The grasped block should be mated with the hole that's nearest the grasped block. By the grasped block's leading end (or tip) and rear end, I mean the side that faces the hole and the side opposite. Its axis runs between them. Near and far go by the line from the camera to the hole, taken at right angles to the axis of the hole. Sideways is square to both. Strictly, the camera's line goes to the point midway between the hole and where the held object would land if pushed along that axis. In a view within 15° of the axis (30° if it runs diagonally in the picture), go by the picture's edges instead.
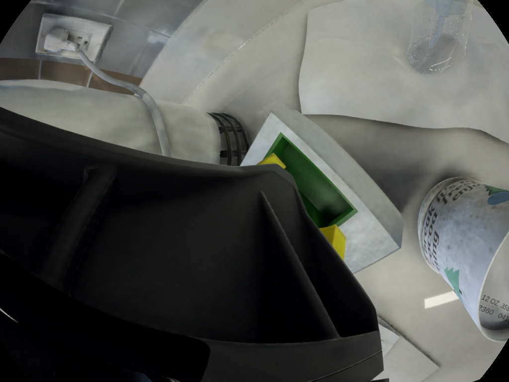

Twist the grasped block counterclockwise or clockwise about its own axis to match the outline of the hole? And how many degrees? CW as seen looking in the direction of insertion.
counterclockwise, 8 degrees

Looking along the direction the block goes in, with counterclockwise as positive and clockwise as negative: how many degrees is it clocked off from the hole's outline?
-8°

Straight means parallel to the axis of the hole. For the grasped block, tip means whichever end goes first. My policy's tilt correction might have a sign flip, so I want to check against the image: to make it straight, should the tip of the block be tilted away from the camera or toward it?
The tip should be tilted toward the camera.

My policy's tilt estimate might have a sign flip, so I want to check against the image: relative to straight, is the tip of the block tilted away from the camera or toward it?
The tip is tilted away from the camera.

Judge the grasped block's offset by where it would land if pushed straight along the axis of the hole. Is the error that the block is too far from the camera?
No

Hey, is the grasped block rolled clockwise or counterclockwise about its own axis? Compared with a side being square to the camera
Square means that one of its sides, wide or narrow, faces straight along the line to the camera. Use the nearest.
clockwise

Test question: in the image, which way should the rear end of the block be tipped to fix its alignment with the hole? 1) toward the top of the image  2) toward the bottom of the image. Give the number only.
1

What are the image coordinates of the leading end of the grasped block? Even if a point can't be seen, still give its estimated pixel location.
(292, 210)

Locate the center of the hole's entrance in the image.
(302, 187)

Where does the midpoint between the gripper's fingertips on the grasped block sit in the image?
(258, 188)

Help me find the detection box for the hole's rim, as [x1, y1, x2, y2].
[259, 136, 353, 235]

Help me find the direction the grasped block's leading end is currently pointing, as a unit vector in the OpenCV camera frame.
[0.42, -0.37, 0.83]

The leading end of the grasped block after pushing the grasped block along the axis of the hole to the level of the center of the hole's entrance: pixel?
(310, 195)

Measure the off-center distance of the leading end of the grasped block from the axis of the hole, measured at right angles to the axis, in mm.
7.4 mm
